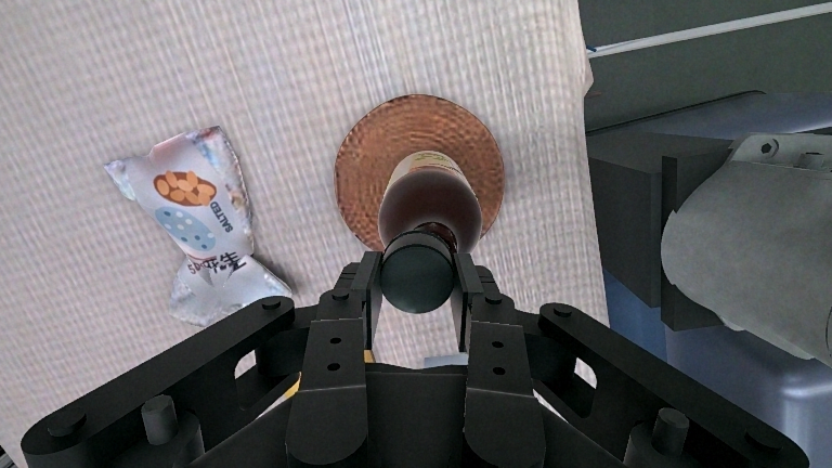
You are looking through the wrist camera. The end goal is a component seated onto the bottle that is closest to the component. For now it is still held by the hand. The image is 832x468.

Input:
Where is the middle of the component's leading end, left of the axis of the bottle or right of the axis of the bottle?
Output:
left
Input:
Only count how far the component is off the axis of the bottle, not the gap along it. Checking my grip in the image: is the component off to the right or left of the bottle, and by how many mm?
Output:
Left, 7 mm
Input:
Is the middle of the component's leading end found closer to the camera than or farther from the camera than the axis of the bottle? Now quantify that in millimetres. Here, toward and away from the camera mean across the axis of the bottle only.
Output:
closer, 3 mm
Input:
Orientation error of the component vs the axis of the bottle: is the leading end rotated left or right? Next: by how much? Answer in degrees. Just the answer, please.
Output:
right, 0.2 degrees
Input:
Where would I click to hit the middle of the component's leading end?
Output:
(417, 263)
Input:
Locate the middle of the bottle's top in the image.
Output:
(432, 255)
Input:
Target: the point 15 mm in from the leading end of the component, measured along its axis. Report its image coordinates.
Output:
(416, 278)
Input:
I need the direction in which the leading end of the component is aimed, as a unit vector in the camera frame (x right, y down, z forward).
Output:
[0.02, -0.31, 0.95]
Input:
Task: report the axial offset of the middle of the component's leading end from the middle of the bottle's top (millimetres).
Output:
17 mm
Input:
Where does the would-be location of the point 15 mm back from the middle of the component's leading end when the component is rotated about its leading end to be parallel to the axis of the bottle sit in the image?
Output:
(417, 278)
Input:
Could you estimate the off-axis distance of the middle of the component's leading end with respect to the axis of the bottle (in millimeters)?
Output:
7 mm
